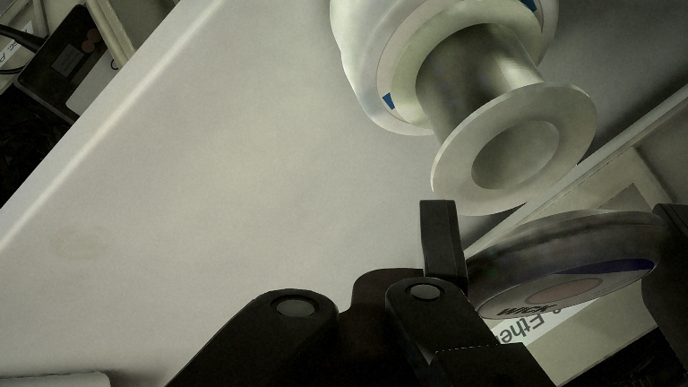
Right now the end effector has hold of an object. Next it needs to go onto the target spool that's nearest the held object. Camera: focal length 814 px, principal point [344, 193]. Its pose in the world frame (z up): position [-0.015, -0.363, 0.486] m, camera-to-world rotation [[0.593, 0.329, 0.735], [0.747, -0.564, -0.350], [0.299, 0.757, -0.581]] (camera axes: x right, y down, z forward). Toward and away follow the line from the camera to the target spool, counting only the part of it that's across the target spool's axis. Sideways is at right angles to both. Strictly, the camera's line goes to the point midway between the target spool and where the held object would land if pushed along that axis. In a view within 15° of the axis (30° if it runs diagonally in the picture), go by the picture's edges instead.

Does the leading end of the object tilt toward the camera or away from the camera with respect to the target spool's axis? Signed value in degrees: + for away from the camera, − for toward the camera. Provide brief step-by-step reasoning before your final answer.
Leading end at [545, 236]
10 mm back along its center line: [561, 285]
If it were straight, that would be at [569, 278]
The difference has a component of 4.2 px away from the camera
At about 2.16 px/mm, that's 4.2 / 2.16 = 1.9 mm
Its tail end leans asin(1.9 / 10) = 11° that way, so its leading end points toward the camera
Answer: -11

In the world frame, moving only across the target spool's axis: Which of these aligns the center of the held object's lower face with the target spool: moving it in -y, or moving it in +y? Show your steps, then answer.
Move right ≈ 3.0 mm, along [0.20, 0.98, 0.00]
Move away from the camera ≈ 18.8 mm, along [0.98, -0.20, 0.00]
y: 3.0 × 0.98 + 18.8 × -0.2 = -0.8 mm
Answer: -y

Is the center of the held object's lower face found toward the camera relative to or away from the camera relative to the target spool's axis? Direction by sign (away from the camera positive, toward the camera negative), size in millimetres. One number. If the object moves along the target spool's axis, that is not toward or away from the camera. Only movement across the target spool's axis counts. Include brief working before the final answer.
Leading end at [545, 236], target spool at [516, 156]
Gap along the axis ≈ 31.6 mm
Pushed straight on, it lands at [481, 123]
Its miss has a component of 46.3 px toward the camera
Scale that way ≈ 2.47 px/mm
Offset = 46.3 / 2.47 = 18.7 mm
Answer: -18.7

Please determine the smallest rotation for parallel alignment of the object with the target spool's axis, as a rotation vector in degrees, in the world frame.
[-13, -9, 0]

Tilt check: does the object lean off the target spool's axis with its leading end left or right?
right

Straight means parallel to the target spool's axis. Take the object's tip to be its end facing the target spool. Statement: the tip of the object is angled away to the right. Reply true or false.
true

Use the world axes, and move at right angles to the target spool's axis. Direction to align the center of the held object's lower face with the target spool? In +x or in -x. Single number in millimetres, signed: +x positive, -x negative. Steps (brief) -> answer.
Move right ≈ 3.0 mm, along [0.20, 0.98, 0.00]
Move away from the camera ≈ 18.8 mm, along [0.98, -0.20, 0.00]
x: 3.0 × 0.2 + 18.8 × 0.98 = 19.0 mm
Answer: +19.0

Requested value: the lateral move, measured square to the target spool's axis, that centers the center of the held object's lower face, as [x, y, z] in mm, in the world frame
[19.0, -0.9, 0.0]

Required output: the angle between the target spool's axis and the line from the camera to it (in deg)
57°

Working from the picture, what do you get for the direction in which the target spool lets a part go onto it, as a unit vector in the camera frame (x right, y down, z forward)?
[-0.30, -0.76, 0.58]

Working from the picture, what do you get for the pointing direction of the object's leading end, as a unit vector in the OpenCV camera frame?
[-0.21, -0.91, 0.37]
